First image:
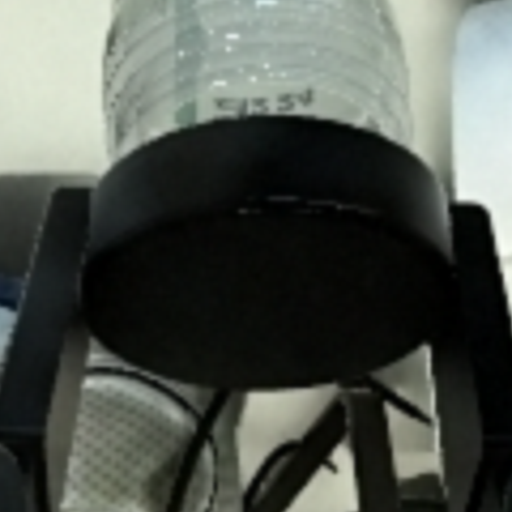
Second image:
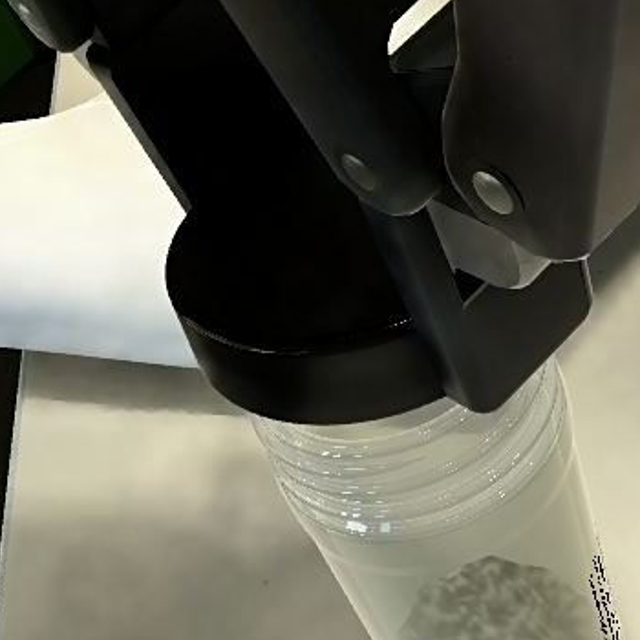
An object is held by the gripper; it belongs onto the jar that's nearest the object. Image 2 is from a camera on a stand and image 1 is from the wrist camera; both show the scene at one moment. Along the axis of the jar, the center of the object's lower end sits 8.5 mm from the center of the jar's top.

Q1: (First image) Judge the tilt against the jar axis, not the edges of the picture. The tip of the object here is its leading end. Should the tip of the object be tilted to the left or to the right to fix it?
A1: The tip should be tilted to the left.
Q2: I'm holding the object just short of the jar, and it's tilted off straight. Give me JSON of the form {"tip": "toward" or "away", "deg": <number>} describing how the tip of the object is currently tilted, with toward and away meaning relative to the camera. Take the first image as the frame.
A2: {"tip": "toward", "deg": 4.1}
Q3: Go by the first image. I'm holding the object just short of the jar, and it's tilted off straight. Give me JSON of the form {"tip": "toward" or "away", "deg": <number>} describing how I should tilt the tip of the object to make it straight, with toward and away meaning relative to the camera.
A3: {"tip": "away", "deg": 4.1}
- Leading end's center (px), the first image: [268, 222]
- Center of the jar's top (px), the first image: [263, 173]
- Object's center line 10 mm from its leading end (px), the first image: [268, 289]
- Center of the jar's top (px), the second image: [383, 341]
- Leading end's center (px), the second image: [364, 297]
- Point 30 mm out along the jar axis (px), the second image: [313, 168]
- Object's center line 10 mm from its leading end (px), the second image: [347, 238]
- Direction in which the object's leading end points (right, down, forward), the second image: [0.21, 0.64, 0.74]
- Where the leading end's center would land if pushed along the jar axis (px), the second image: [381, 341]
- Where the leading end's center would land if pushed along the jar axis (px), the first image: [265, 173]
